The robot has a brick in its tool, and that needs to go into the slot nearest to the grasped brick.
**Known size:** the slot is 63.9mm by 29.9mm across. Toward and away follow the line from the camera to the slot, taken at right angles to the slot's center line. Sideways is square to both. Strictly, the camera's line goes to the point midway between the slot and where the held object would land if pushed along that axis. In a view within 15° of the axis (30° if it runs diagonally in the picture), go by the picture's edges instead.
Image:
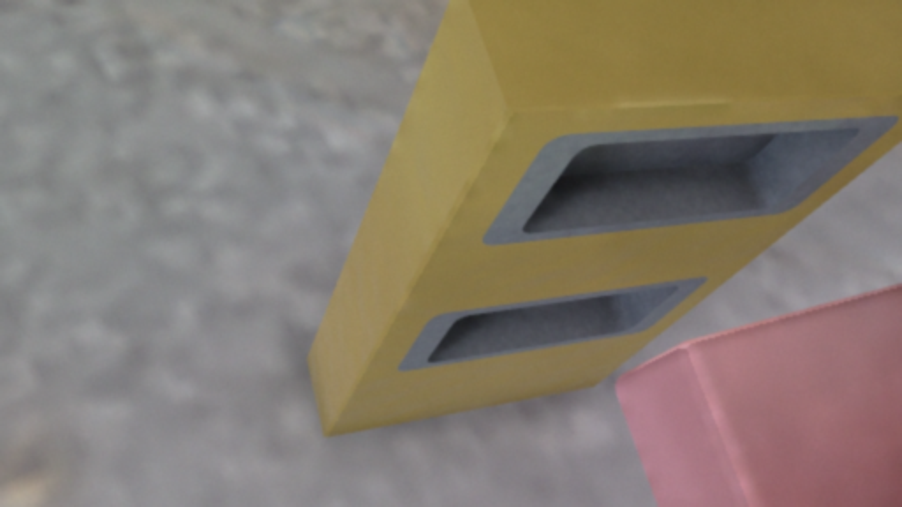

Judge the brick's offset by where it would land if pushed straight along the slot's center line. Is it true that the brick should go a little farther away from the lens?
No

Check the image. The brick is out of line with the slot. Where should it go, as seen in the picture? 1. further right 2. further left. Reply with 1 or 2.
2

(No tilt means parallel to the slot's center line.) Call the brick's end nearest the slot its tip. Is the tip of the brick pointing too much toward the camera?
Yes
